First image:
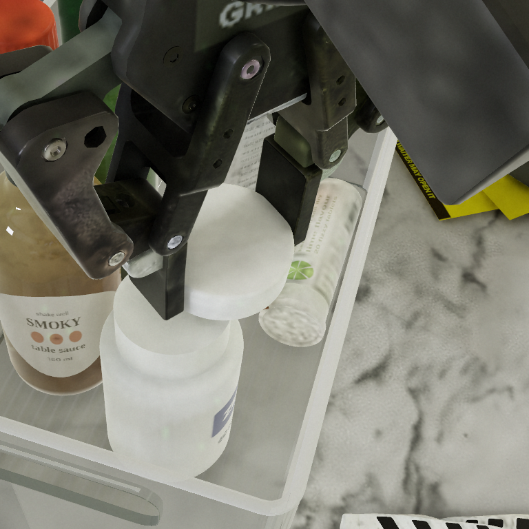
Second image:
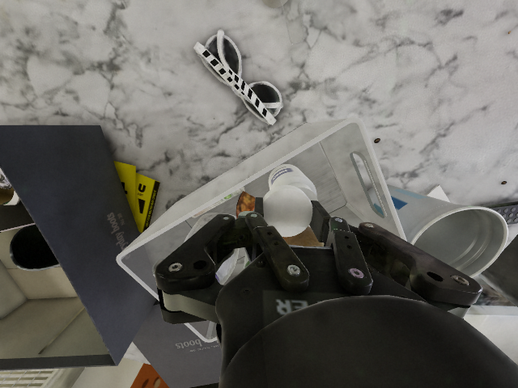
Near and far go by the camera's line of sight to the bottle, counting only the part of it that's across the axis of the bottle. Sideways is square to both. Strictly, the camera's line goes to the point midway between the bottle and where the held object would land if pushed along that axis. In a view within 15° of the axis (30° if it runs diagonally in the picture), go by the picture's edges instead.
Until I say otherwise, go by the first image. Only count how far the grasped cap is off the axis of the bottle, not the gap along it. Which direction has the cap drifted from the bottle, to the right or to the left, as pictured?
It has drifted to the right.

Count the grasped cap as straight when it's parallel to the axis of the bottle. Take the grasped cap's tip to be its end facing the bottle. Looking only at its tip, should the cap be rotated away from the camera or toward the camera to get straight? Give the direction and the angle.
Toward the camera, 3°

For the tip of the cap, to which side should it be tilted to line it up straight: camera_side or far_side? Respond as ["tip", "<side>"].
["tip", "camera_side"]

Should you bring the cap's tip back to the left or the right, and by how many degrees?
The right, 3°

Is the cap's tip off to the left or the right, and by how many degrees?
The left, 3°

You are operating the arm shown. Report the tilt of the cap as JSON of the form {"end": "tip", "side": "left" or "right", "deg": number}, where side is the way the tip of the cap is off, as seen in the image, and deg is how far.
{"end": "tip", "side": "left", "deg": 3}

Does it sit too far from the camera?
Yes.
